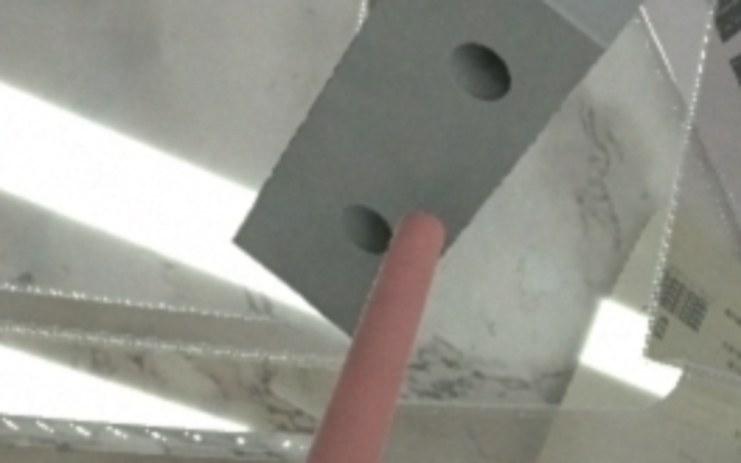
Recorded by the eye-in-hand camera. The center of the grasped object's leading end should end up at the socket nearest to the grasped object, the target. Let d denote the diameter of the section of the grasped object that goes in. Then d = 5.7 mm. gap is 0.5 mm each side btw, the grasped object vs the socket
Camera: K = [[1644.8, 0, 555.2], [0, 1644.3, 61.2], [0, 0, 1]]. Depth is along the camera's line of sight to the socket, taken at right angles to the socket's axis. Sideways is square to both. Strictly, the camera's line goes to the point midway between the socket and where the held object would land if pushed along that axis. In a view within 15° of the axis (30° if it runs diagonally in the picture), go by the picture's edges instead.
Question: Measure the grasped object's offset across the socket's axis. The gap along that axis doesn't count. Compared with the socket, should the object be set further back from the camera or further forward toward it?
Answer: Further forward
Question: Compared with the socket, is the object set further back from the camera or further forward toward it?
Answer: Further back
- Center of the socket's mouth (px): (480, 72)
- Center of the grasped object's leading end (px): (423, 224)
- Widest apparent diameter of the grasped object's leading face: 50 px
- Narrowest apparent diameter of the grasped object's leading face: 33 px
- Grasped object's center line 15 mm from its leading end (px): (382, 343)
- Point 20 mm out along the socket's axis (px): (378, 190)
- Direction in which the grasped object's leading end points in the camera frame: [0.18, -0.63, 0.76]
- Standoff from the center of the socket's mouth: 12.7 mm
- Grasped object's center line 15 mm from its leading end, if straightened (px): (342, 325)
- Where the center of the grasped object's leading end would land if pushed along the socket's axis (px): (483, 149)
